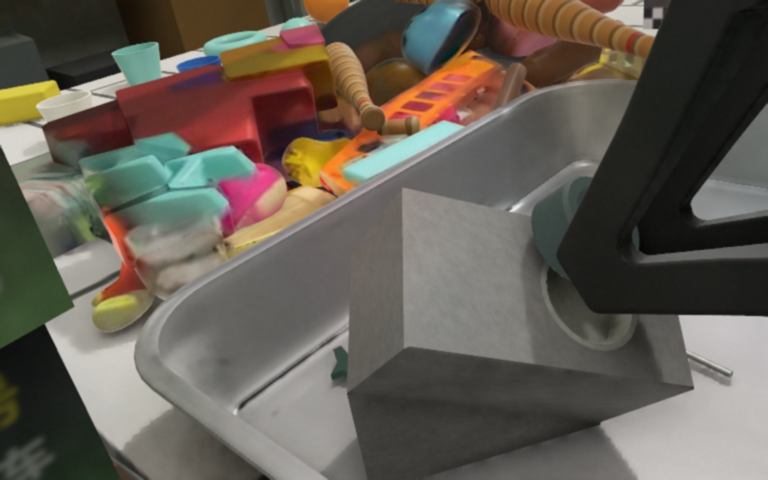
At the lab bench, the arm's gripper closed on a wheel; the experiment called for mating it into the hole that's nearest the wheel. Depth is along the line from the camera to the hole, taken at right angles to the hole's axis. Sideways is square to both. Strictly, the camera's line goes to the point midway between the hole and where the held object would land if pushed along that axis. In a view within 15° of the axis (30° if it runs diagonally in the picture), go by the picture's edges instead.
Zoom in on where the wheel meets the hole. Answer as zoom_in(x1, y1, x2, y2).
zoom_in(400, 130, 710, 440)
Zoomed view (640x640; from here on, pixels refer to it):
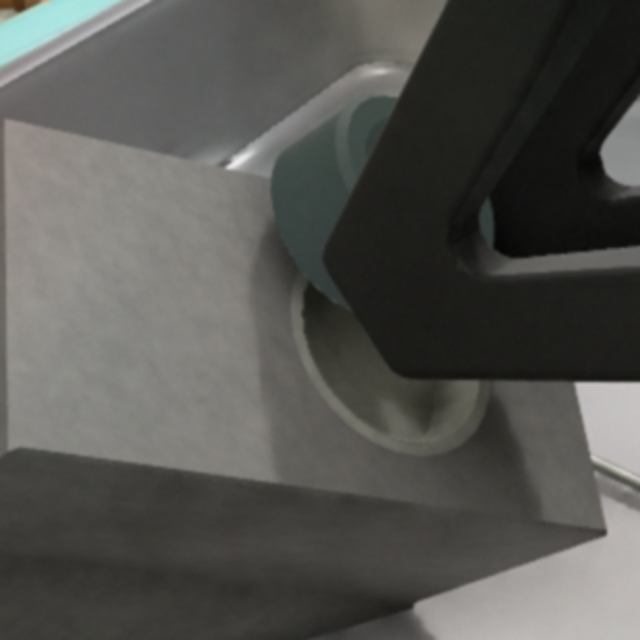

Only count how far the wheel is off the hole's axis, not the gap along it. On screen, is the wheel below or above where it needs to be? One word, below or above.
above

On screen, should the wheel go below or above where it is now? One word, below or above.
below

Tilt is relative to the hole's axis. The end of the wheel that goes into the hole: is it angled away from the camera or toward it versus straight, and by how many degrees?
Toward the camera, 8°

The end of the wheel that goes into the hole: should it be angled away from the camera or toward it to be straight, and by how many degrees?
Away from the camera, 8°

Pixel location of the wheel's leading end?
(344, 230)

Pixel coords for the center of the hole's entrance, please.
(392, 341)

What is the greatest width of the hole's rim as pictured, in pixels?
216 px

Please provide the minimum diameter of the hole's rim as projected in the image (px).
150 px

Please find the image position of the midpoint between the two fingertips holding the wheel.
(419, 281)

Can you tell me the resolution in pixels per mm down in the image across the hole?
9.9

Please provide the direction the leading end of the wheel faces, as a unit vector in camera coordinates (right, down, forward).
[-0.50, 0.44, 0.74]

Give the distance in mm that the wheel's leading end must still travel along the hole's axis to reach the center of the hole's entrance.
3 mm

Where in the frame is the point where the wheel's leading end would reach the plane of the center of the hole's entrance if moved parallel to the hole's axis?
(328, 241)

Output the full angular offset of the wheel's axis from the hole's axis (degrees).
9 degrees
